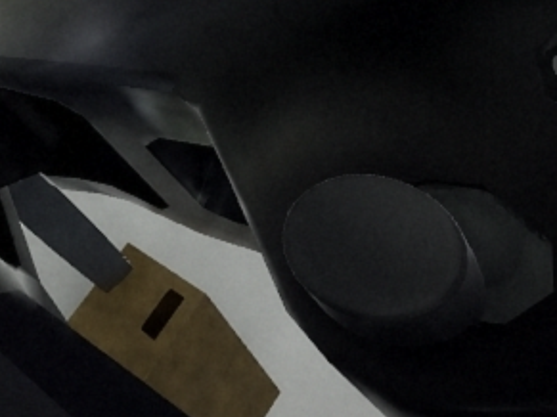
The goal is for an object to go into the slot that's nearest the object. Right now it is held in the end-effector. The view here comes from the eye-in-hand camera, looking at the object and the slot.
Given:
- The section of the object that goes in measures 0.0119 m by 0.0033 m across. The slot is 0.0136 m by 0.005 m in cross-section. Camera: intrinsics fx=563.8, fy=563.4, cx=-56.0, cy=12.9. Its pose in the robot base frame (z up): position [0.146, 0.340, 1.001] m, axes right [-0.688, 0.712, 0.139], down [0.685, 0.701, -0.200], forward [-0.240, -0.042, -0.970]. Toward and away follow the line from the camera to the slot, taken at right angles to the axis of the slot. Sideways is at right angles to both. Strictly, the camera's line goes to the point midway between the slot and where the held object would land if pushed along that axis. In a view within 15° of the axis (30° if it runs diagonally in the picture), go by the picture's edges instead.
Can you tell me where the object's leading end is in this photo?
(118, 277)

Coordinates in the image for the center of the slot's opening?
(162, 313)

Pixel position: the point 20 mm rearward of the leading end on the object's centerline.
(75, 238)

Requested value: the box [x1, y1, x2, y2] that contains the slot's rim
[139, 287, 185, 340]

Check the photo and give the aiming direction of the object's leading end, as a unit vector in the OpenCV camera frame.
[0.66, 0.67, 0.35]

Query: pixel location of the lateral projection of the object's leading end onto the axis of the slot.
(142, 289)

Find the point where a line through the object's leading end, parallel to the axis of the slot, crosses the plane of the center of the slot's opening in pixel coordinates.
(138, 300)

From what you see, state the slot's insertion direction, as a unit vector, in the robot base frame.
[0.00, 0.90, -0.44]

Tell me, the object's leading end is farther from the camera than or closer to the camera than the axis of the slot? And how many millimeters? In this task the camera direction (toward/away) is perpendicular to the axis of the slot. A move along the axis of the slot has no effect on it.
7.1 mm farther

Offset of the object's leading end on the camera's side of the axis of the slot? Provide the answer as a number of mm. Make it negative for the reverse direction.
-7.1

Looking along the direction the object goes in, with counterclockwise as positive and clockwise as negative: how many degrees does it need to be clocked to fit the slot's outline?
15°

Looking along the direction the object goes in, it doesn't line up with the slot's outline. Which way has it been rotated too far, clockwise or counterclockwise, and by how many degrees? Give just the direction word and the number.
clockwise 15

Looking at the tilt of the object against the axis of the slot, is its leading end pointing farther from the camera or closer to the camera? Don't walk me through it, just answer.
Closer

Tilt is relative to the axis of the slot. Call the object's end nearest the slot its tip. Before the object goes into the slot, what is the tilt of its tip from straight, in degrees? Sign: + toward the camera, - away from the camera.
+2°

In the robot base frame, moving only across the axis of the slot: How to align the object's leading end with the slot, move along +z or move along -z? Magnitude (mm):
6.8 mm +z

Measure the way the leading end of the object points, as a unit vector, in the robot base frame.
[-0.08, 0.92, -0.39]
